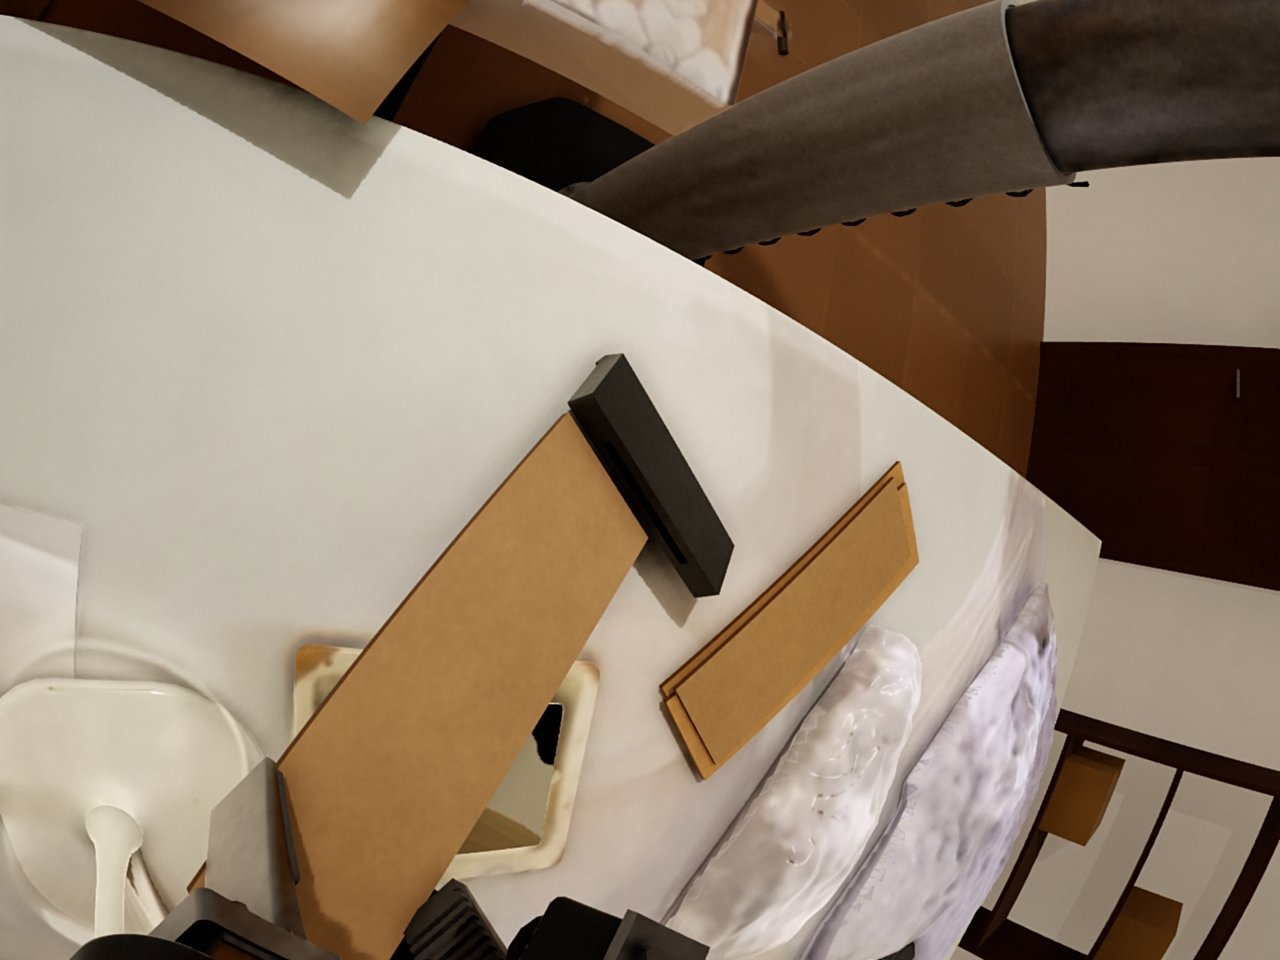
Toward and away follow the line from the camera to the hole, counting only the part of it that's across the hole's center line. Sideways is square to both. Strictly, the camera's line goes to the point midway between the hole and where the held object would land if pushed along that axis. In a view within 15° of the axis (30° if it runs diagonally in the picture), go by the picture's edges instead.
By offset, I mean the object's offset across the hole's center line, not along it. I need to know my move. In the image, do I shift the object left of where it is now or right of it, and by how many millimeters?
Right of it, 18.4 mm

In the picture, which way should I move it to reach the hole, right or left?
right

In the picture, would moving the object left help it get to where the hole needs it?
No

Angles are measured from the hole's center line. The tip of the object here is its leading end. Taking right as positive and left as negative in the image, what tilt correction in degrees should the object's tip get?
-4°

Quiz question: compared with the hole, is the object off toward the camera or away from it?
Toward it

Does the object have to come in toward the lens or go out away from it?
out

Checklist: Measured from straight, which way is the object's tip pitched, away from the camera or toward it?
The tip is pitched 5° toward the camera.

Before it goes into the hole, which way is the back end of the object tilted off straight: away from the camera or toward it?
The back end is tilted 5° away from the camera.
